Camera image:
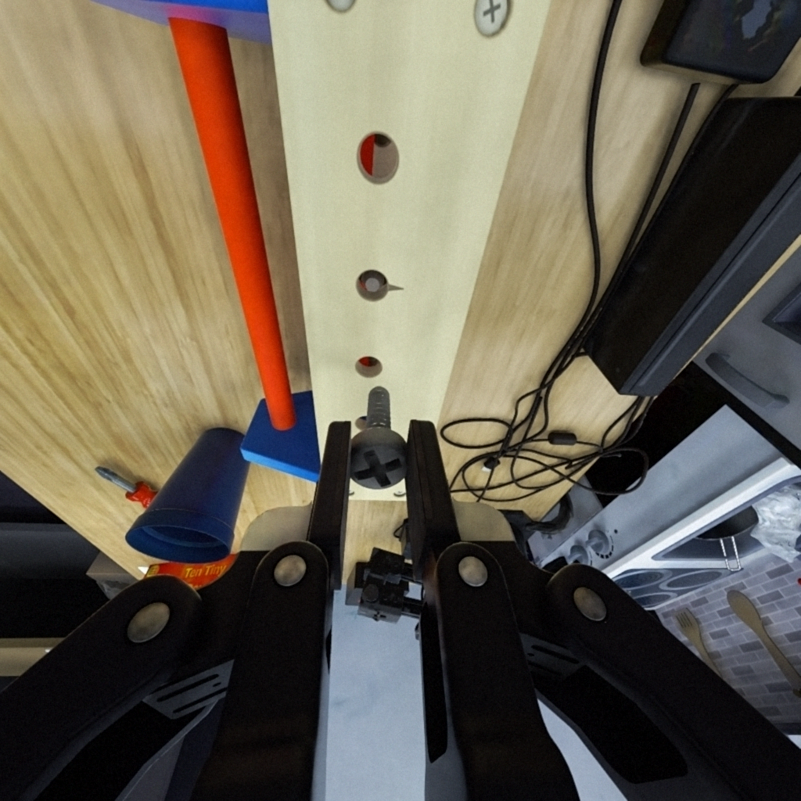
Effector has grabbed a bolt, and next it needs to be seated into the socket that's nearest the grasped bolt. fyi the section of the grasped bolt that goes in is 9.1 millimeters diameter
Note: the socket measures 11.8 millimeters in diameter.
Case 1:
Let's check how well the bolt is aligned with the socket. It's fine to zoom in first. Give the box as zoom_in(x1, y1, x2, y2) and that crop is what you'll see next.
zoom_in(310, 290, 470, 450)
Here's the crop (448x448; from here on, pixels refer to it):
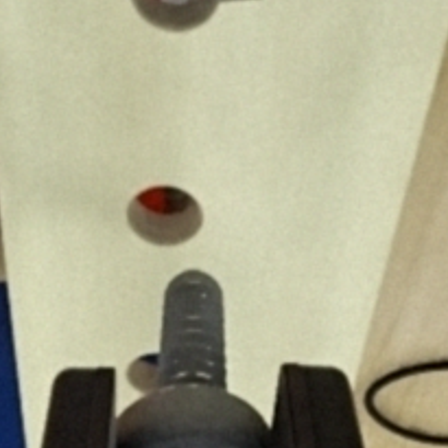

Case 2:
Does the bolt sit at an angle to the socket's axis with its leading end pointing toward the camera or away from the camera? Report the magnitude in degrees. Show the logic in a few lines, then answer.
If it were straight, the bolt would be seen about 42° from end-on
It's seen about 28° from end-on
Its rear end leans 42 - 28 = 14° toward the camera, so its leading end points away from the camera
So: away, 14 degrees

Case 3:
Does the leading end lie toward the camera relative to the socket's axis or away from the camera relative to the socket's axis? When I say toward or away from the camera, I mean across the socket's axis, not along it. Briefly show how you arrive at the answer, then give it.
Leading end at [193, 283], socket at [165, 216]
Gap along the axis ≈ 18.7 mm
Pushed straight in, it lands at [195, 210]
Its miss has a component of 8.1 px toward the camera
Scale that way ≈ 4.68 px/mm
Offset = 8.1 / 4.68 = 1.7 mm
So: toward
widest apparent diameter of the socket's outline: 71 px
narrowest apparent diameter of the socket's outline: 57 px
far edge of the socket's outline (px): [164, 244]
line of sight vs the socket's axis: 38 degrees
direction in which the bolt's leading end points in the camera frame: [-0.05, -0.49, 0.87]
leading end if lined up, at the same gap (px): [160, 290]
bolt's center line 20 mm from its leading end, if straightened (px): [191, 379]
